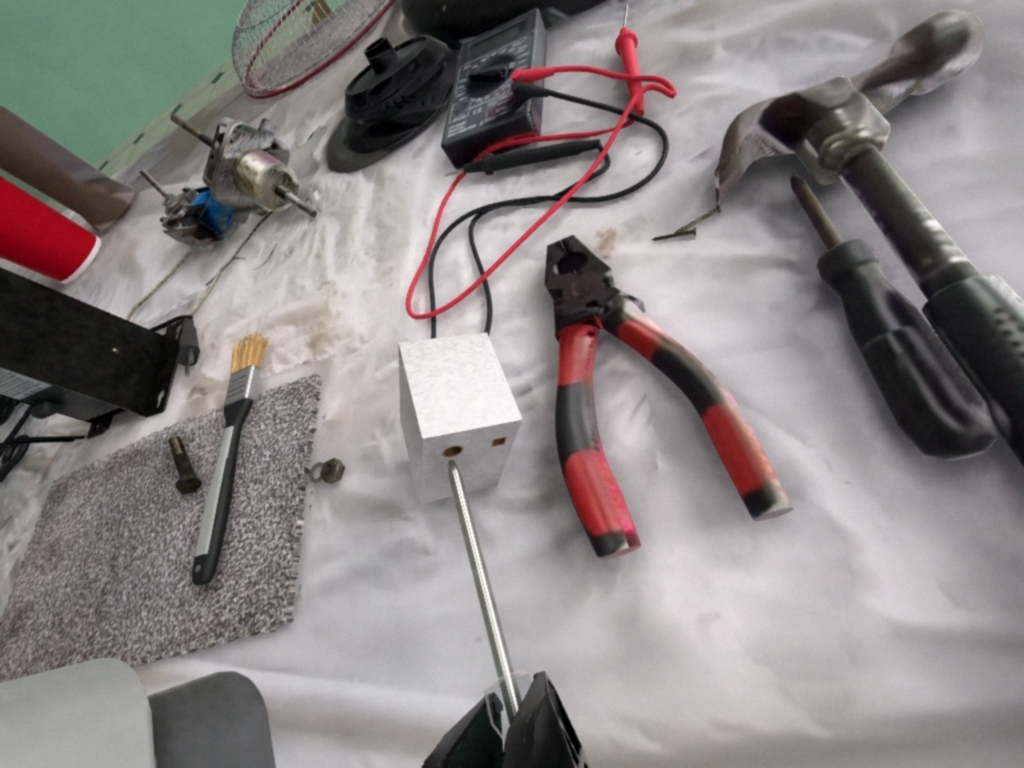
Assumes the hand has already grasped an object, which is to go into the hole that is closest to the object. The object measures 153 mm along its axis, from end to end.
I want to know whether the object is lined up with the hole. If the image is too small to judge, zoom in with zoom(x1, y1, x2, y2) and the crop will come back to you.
zoom(410, 410, 520, 520)
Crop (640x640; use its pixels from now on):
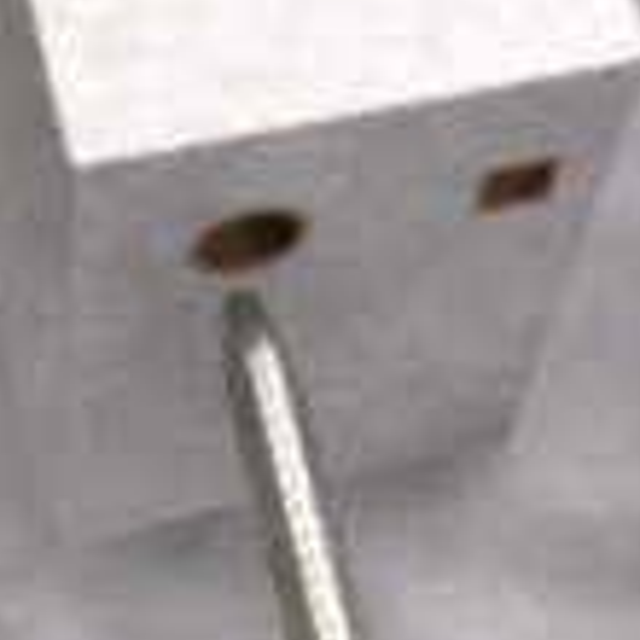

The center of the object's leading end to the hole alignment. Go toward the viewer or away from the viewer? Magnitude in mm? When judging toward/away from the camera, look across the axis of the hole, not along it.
2.5 mm toward

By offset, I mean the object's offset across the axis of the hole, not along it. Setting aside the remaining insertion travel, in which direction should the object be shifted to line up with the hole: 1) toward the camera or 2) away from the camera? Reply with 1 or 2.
1

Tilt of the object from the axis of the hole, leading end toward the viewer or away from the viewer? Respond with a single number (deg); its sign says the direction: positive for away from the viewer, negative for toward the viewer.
5

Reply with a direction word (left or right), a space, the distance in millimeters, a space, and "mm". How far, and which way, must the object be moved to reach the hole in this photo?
right 1.7 mm

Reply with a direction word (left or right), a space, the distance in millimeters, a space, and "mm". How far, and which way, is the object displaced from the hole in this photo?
left 1.7 mm
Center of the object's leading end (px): [239, 298]
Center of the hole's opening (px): [249, 241]
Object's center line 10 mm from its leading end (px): [272, 425]
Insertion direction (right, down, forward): [-0.32, -0.78, 0.54]
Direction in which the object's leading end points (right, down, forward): [-0.30, -0.73, 0.61]
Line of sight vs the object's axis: 60 deg
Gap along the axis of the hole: 2.7 mm
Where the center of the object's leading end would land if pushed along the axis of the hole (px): [230, 264]
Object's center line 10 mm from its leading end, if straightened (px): [277, 429]
